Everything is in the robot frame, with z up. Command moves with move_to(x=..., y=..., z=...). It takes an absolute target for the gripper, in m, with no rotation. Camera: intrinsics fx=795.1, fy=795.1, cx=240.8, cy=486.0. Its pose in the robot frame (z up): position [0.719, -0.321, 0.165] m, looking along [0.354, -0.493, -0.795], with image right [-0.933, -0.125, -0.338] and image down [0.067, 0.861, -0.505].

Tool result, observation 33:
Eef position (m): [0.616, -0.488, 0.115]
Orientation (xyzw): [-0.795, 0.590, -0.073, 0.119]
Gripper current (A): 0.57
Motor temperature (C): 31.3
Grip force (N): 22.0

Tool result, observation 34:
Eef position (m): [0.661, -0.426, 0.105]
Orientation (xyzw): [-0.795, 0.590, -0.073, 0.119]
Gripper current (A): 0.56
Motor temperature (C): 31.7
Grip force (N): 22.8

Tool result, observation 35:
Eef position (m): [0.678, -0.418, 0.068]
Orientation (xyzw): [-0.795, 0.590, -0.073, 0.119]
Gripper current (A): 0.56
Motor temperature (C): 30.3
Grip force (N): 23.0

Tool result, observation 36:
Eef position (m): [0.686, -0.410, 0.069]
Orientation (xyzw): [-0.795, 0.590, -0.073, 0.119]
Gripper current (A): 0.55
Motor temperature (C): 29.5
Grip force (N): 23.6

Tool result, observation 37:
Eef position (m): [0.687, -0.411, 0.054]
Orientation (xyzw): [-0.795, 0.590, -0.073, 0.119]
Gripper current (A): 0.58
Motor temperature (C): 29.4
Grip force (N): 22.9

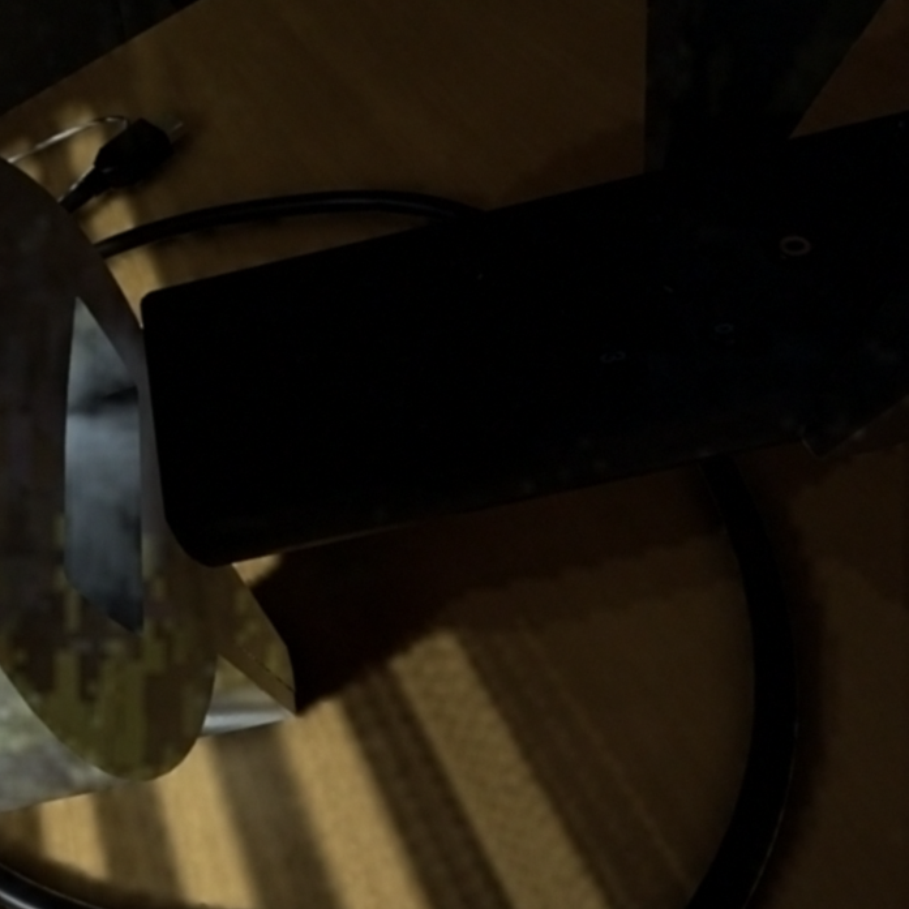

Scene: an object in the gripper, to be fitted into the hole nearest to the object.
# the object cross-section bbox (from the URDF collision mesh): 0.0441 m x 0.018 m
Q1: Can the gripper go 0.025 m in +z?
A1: move_to(x=0.687, y=-0.411, z=0.079)
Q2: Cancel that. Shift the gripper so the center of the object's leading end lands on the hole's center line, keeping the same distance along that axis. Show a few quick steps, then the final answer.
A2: Now at [0.687, -0.411, 0.054]
Move by [-0.003, 0.012, 0.012]
x: 0.687 - 0.003 = 0.684
y: -0.411 + 0.012 = -0.399
z: 0.054 + 0.012 = 0.066
Final answer: move_to(x=0.684, y=-0.399, z=0.066)
